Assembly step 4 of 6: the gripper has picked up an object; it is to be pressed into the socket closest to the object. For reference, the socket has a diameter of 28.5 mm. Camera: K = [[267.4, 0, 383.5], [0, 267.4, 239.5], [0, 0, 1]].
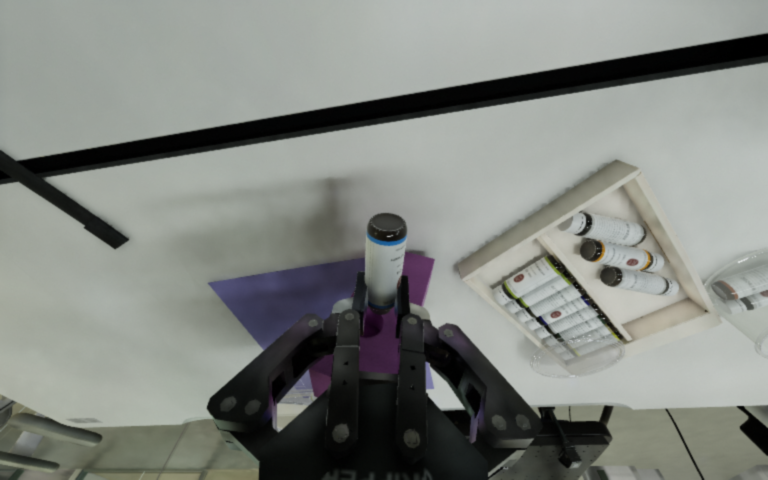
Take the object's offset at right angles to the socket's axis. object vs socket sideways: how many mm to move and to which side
10.1 mm, left

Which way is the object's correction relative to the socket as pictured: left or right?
Left

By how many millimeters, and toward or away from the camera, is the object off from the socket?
10.0 mm toward the camera.

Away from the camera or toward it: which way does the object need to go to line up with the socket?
away

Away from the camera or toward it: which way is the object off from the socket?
toward
